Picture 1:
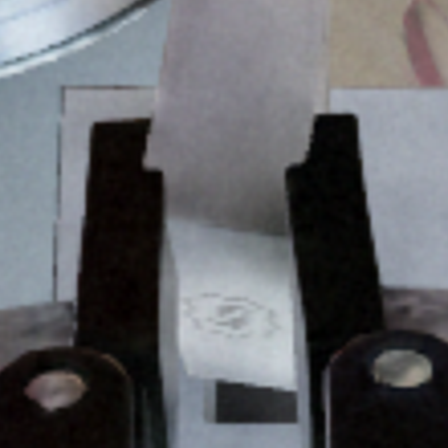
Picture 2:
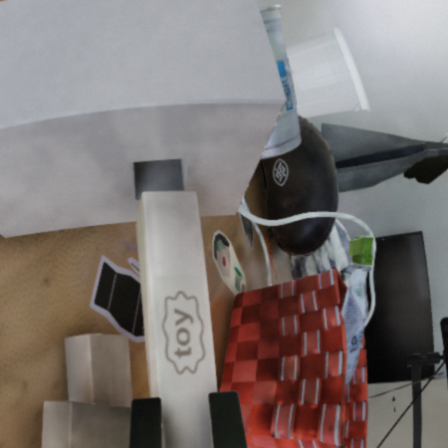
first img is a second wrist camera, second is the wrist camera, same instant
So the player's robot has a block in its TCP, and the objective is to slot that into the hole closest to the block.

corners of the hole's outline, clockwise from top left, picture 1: (206, 229), (325, 229), (324, 423), (202, 423)
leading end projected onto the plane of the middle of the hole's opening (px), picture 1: (260, 301)
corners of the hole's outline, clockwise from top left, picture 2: (128, 162), (188, 158), (184, 196), (136, 200)
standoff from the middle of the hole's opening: 7 mm
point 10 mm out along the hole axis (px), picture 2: (162, 212)
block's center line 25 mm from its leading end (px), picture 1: (252, 237)
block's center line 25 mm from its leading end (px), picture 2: (171, 291)
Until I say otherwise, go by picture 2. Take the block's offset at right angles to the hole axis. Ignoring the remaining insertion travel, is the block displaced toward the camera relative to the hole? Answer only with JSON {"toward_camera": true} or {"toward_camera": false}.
{"toward_camera": false}
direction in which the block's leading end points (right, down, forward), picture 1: [0.00, 0.31, 0.95]
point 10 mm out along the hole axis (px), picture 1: (263, 307)
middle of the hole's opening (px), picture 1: (264, 325)
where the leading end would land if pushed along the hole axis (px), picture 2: (161, 185)
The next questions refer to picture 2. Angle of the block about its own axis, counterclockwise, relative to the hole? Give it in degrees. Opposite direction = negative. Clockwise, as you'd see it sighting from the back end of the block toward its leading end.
-8.1
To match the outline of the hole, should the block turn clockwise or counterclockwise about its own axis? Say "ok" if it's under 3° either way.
counterclockwise
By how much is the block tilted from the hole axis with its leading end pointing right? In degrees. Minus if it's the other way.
-0.4
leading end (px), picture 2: (163, 207)
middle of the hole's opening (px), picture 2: (159, 181)
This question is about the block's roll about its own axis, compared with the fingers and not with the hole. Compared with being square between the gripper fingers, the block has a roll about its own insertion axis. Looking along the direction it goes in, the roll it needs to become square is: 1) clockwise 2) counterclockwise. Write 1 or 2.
2
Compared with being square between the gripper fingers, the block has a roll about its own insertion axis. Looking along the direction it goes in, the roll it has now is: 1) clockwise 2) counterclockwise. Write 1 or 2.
1
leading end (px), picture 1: (259, 288)
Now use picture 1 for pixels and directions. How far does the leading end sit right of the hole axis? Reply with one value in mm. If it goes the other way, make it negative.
-1
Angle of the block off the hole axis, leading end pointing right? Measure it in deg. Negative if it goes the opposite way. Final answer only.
+0.4
